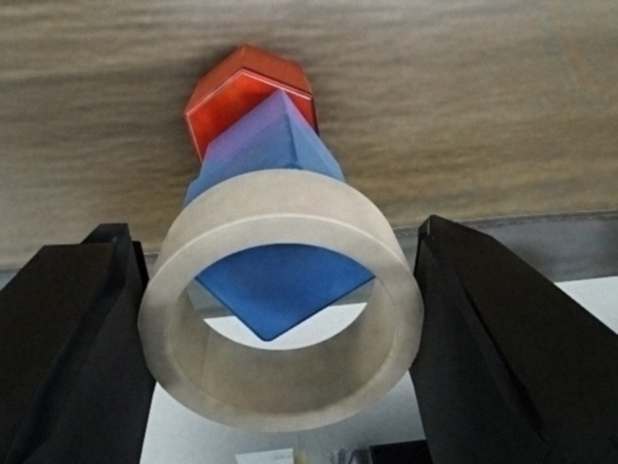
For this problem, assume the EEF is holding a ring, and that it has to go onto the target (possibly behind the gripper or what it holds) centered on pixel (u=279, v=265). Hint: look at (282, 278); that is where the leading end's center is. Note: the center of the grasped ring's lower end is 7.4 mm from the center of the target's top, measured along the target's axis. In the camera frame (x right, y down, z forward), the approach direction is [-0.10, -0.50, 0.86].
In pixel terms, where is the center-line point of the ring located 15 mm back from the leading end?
(284, 340)

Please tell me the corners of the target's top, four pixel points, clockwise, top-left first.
(163, 254), (296, 159), (386, 274), (266, 348)

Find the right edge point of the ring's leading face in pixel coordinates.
(399, 270)

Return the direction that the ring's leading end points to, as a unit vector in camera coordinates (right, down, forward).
[-0.08, -0.50, 0.86]

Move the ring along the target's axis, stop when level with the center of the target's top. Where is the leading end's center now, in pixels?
(280, 255)

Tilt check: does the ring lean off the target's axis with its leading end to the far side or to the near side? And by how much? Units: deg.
0°

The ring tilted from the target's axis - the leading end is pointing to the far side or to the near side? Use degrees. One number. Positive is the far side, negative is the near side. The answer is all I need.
0

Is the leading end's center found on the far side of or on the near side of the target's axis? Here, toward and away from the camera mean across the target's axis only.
near side

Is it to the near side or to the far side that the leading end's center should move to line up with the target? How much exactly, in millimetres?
far side, 2.2 mm
